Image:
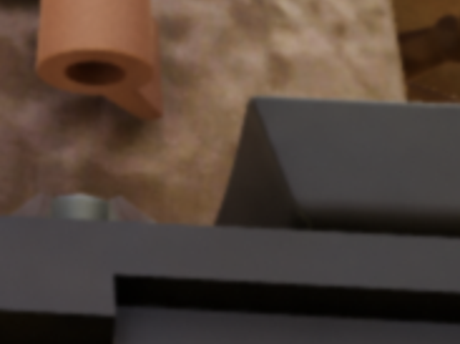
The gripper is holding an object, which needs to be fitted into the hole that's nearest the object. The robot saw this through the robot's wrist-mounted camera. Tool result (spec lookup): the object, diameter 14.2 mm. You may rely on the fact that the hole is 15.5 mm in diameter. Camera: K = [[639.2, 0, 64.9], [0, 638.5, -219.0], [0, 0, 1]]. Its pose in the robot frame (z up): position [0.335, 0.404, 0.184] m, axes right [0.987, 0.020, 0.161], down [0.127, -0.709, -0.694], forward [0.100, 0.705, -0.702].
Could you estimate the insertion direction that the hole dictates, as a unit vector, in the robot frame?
[0.03, 1.00, 0.00]
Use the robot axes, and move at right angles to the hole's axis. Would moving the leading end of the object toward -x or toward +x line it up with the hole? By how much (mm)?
+x, 2.0 mm
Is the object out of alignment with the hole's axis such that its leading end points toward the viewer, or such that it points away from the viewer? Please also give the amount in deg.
Toward, 1°
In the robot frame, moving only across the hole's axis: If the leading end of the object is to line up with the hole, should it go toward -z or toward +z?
+z
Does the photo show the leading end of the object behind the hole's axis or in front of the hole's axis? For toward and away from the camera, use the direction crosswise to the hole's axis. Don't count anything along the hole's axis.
Behind
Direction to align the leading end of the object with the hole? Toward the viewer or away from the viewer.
Toward
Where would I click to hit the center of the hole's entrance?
(95, 73)
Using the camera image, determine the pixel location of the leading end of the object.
(80, 196)
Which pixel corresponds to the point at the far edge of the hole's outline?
(94, 85)
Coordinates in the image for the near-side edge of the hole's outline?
(95, 61)
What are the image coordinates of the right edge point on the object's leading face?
(111, 198)
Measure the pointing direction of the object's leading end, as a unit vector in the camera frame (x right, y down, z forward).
[0.06, -0.71, 0.70]
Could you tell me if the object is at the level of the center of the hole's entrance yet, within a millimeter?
No
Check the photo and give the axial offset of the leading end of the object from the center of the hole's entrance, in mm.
25.4 mm
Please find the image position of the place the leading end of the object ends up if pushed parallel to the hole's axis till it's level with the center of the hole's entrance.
(83, 80)
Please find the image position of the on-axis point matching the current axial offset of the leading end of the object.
(93, 191)
